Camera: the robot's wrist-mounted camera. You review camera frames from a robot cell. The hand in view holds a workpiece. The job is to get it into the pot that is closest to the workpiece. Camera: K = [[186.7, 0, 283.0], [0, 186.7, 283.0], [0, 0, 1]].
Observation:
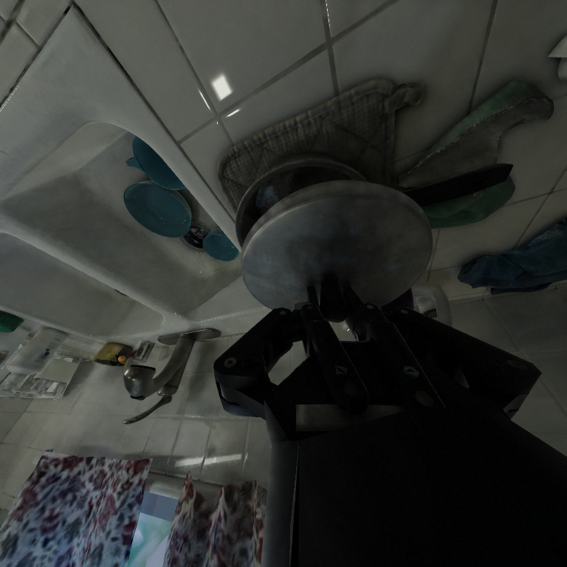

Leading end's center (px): (326, 261)
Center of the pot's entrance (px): (306, 237)
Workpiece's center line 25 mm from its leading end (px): (329, 281)
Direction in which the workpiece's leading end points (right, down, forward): [0.02, -0.79, 0.61]
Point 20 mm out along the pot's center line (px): (307, 249)
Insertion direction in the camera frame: [0.04, -0.79, 0.62]
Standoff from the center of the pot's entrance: 51.3 mm
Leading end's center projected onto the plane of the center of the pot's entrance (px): (321, 228)

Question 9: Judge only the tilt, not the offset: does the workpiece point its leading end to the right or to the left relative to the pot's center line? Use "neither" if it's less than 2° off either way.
neither

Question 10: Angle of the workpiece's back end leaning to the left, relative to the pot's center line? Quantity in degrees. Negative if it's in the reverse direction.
-1

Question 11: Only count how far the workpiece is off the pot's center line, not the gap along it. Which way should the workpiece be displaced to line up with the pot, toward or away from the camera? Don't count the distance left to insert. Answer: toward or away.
away

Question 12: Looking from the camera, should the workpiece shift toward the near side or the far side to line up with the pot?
Far side
